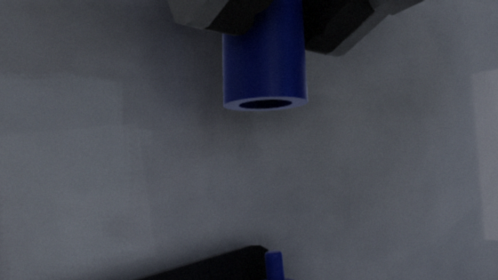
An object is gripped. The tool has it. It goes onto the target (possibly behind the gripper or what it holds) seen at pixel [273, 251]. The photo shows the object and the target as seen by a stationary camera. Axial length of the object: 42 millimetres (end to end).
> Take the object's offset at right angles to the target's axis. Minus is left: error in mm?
2.3 mm
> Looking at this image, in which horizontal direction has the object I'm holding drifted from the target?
To the right.
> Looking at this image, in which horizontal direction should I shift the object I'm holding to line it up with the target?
To the left.
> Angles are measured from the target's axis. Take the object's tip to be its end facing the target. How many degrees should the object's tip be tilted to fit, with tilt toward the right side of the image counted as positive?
5°
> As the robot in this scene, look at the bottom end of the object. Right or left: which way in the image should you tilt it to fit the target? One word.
right
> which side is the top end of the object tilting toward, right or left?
right
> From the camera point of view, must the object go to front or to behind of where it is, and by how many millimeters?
To behind, 8.2 mm
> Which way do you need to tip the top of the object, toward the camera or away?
toward
